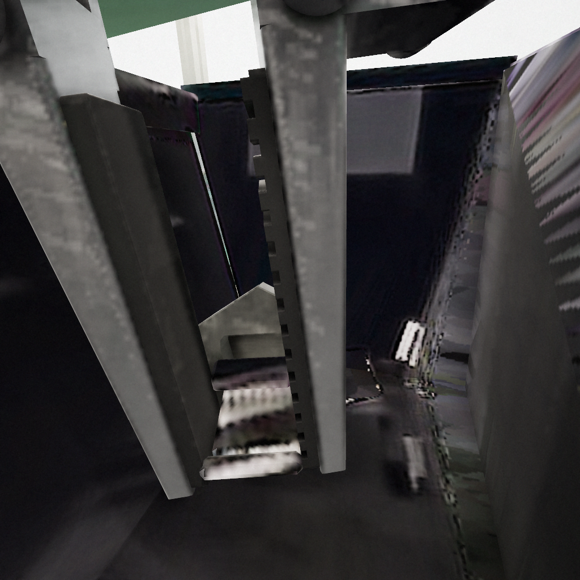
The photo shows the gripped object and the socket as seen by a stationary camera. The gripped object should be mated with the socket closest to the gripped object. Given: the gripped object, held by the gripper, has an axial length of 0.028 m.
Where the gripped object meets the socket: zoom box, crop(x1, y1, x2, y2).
crop(150, 270, 400, 520)
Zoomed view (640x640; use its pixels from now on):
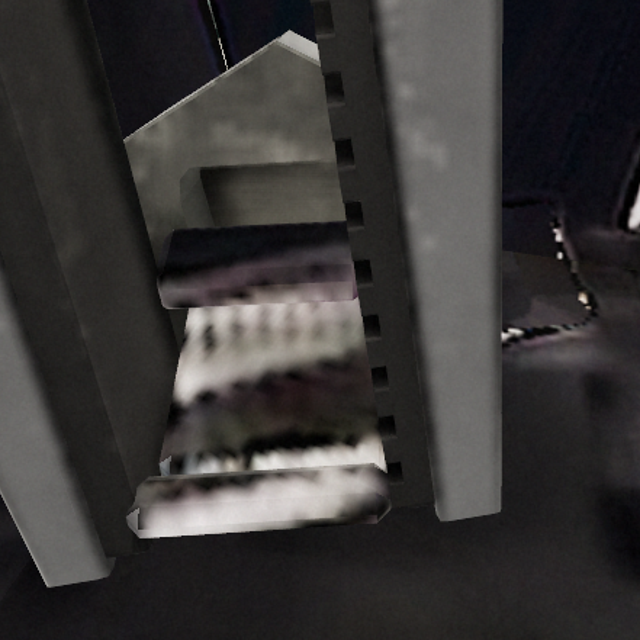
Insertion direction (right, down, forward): [-0.04, -0.06, 1.00]
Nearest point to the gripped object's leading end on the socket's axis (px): (282, 263)
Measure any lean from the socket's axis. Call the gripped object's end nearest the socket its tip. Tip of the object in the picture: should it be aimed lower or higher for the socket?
lower
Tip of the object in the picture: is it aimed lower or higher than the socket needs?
higher
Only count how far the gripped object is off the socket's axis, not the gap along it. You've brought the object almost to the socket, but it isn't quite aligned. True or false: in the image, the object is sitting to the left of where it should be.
True
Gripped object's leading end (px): (275, 263)
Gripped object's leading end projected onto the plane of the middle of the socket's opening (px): (281, 230)
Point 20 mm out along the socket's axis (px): (278, 289)
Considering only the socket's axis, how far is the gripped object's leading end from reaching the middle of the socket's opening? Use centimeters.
Unclear when looking along the axis: probably 0.60 to 1.70 cm. A look from the side would help.
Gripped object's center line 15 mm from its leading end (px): (266, 386)
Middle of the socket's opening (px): (287, 230)
